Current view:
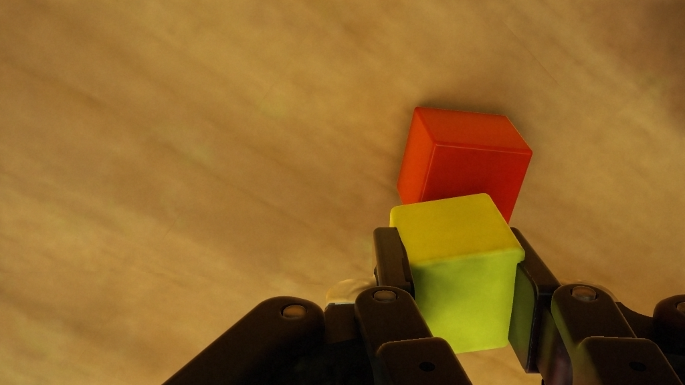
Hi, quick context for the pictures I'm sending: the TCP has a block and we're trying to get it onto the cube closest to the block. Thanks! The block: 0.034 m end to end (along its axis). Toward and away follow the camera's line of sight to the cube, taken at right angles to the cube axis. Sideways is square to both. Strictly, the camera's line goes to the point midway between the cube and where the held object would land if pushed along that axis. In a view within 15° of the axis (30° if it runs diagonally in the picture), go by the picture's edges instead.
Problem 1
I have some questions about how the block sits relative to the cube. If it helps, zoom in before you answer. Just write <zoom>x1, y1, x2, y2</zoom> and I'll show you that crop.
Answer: <zoom>270, 65, 590, 385</zoom>
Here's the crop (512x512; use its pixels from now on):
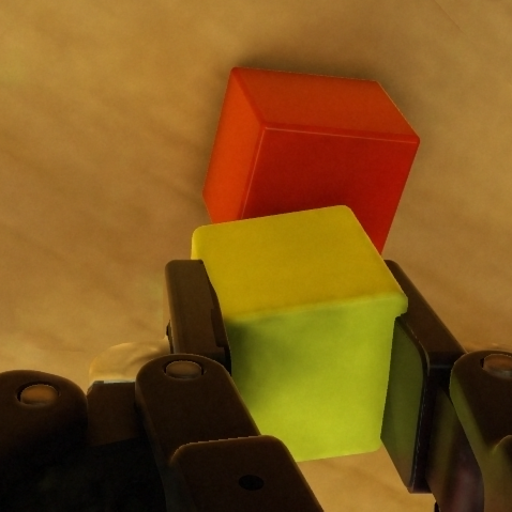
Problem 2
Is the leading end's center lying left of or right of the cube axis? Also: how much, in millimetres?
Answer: 16.3 mm left
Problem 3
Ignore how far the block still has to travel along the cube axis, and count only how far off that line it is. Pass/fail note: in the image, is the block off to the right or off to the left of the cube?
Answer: Off to the left
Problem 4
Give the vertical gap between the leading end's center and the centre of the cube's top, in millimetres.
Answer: 18.8
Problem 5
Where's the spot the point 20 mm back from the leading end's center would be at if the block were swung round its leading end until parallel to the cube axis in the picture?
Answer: (294, 354)
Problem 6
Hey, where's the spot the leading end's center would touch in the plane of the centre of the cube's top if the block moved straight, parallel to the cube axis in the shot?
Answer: (243, 229)
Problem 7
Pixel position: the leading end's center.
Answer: (265, 284)
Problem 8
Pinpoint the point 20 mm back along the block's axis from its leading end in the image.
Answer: (285, 340)
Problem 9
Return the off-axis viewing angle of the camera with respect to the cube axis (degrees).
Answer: 36
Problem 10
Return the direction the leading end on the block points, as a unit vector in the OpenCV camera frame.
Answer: [-0.02, -0.39, 0.92]
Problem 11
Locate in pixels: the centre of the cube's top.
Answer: (322, 204)
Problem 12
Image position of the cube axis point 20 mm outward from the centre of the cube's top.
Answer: (354, 260)
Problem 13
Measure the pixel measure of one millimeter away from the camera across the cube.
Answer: 4.1
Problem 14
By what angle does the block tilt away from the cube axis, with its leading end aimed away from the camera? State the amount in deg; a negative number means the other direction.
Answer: 10
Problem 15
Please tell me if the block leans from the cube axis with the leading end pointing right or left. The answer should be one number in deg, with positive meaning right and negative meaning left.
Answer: 1
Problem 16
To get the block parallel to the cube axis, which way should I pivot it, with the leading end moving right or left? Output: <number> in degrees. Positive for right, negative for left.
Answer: -1
